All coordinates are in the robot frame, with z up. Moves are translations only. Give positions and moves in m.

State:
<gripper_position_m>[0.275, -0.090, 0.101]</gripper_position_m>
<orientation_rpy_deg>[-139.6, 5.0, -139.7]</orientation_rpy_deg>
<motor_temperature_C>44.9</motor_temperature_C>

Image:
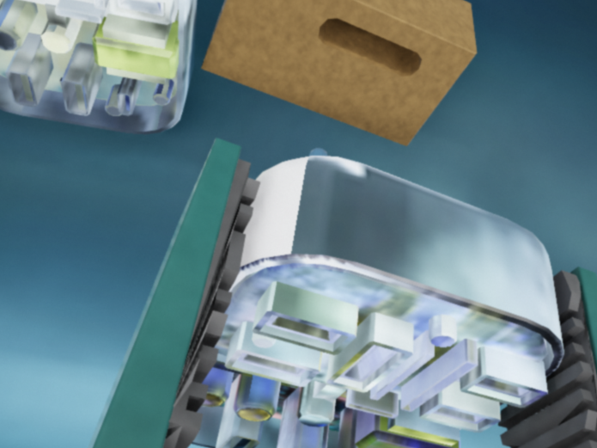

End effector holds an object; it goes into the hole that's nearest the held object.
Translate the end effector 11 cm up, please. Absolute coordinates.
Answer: [0.275, -0.090, 0.211]
